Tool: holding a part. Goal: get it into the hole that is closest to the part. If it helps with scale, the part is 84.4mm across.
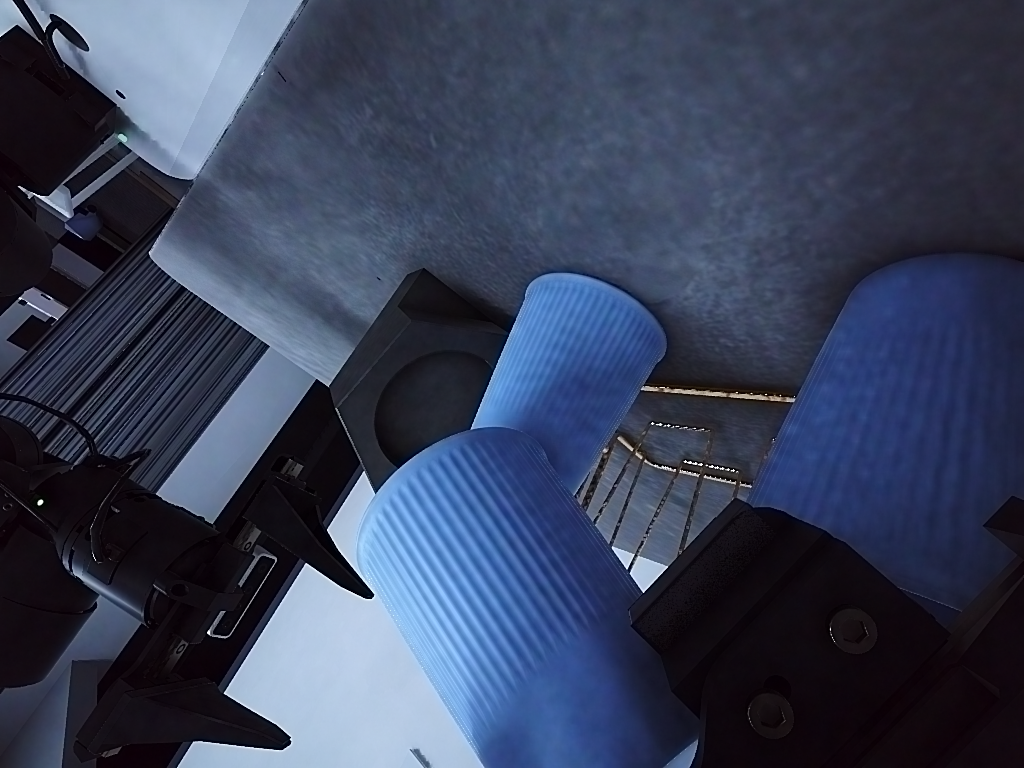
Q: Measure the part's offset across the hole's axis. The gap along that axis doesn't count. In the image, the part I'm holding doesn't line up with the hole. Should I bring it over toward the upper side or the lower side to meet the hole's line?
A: lower
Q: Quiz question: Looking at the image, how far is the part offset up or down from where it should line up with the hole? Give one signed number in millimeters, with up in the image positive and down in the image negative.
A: +10.6 mm
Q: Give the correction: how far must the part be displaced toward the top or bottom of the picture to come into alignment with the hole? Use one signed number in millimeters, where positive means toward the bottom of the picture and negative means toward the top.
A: +10.6 mm
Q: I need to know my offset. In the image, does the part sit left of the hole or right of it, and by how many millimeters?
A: Left of it, 26.5 mm
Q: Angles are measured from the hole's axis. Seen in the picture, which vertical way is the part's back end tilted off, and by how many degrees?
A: Down, 11°
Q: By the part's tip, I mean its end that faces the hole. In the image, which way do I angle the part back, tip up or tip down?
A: Tip down
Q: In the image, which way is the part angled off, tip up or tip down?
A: Tip up
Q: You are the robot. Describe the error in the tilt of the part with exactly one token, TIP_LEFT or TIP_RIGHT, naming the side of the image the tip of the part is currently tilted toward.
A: TIP_LEFT
